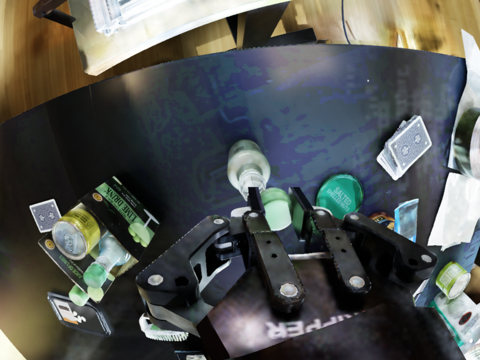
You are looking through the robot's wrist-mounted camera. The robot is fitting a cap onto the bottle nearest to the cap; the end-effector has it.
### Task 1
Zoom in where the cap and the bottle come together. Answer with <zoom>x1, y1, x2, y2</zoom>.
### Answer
<zoom>220, 140, 320, 240</zoom>
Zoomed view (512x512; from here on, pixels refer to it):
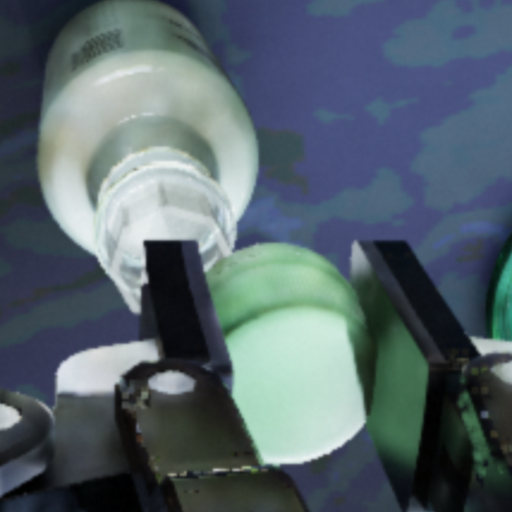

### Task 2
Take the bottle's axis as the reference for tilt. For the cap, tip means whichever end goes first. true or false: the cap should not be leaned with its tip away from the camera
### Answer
false

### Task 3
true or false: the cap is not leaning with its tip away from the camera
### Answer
true

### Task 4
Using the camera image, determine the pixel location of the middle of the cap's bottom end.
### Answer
[268, 322]

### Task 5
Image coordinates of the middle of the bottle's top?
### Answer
[172, 265]

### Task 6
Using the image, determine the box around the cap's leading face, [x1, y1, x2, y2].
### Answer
[182, 242, 354, 398]

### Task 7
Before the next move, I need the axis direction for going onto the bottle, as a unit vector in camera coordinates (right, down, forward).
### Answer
[-0.02, -0.29, 0.96]

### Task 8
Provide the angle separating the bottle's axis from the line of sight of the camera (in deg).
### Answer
20°

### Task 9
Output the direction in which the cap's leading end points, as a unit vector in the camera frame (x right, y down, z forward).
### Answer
[-0.04, -0.37, 0.93]

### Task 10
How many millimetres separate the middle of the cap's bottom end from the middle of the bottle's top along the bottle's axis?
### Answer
30.1 mm

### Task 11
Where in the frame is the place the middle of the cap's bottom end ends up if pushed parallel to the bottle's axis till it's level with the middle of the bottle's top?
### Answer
[241, 253]

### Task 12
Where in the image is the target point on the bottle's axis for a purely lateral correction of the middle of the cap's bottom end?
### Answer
[188, 337]

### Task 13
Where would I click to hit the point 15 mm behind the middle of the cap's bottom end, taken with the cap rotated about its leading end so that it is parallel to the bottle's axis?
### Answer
[285, 366]
